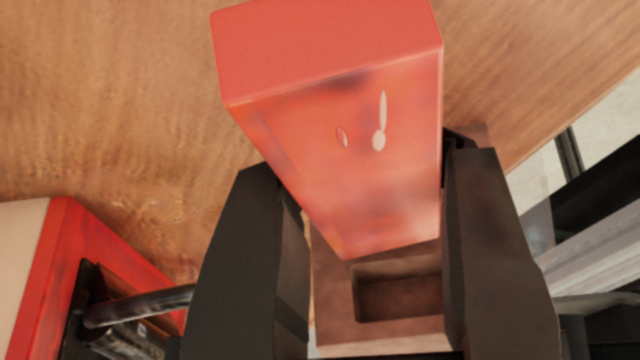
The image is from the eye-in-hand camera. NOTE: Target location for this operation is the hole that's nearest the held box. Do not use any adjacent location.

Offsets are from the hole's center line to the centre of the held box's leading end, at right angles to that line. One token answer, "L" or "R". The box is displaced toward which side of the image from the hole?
L
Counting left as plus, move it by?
-3.3 mm
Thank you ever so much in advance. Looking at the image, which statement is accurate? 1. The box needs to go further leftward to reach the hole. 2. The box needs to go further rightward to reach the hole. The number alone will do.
2
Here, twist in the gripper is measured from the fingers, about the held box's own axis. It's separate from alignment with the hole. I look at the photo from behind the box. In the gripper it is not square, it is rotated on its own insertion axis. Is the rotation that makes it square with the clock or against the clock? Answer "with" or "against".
with
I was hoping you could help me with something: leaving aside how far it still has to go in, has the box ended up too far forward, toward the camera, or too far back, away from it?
back
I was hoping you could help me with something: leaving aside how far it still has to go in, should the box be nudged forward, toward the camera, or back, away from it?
forward
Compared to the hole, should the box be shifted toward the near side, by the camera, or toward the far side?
Toward the near side, 15.2 mm.
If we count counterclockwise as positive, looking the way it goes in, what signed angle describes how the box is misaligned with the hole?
6°
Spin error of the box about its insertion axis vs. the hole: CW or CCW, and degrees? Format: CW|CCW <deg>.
CCW 6
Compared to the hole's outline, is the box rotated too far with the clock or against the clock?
against
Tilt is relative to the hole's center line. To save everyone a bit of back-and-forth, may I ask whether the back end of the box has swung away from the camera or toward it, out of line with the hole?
Toward
